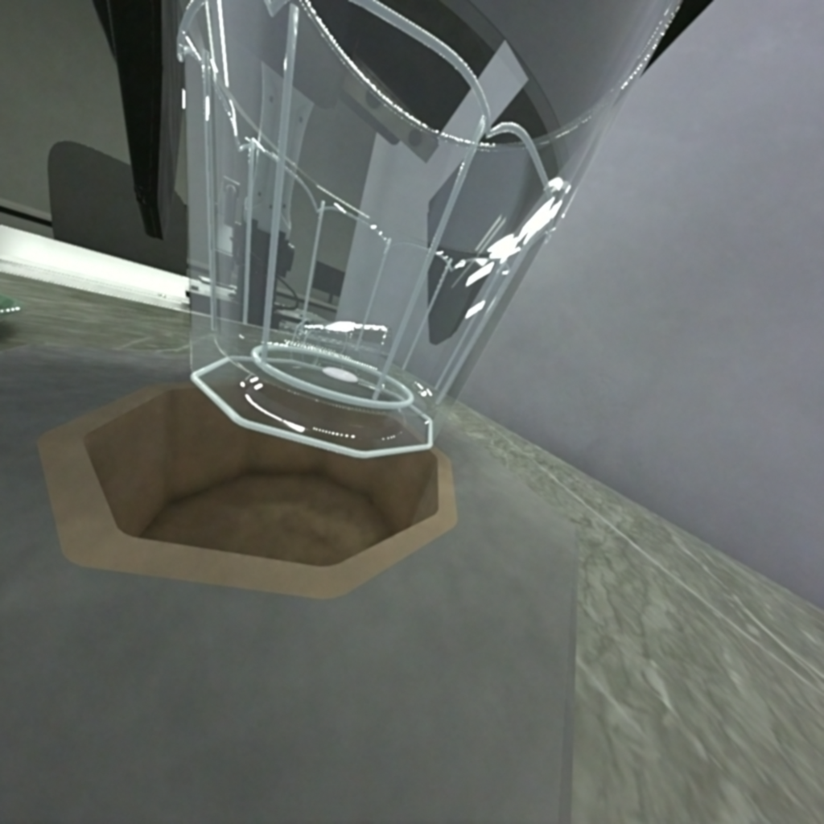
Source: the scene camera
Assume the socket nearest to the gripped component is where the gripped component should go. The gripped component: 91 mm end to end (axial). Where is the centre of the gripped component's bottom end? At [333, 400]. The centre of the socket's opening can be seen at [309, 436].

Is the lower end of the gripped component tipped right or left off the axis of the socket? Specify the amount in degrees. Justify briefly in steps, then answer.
Lower end at [333, 400]
50 mm back along its center line: [387, 210]
If it were straight, that would be at [380, 204]
The difference has a component of 8.3 px right
At about 4.49 px/mm, that's 8.3 / 4.49 = 1.8 mm
Its top leans asin(1.8 / 50) = 2° that way, so its lower end points left
Answer: Left, 2°

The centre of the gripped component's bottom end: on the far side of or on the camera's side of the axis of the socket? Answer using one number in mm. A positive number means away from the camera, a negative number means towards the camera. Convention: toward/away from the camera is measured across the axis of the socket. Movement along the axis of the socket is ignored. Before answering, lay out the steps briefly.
Lower end at [333, 400], socket at [309, 436]
Gap along the axis ≈ 6.4 mm
Pushed straight in, it lands at [328, 419]
Its miss has a component of 20.0 px away from the camera
Scale that way ≈ 1.62 px/mm
Offset = 20.0 / 1.62 = 12.3 mm
Answer: 12.3

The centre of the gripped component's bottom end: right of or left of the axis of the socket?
Right

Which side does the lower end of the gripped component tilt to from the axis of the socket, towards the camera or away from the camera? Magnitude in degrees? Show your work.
If it were straight, the gripped component would be seen about 70° from end-on
It's seen about 71° from end-on
Its top leans 71 - 70 = 1° away from the camera, so its lower end points towards the camera
Answer: Towards, 1°

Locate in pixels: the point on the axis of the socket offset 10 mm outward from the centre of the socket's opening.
[317, 400]

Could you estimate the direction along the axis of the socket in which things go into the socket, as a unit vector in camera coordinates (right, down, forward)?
[-0.31, 0.90, 0.31]

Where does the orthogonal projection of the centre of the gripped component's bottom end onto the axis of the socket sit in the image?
[314, 413]
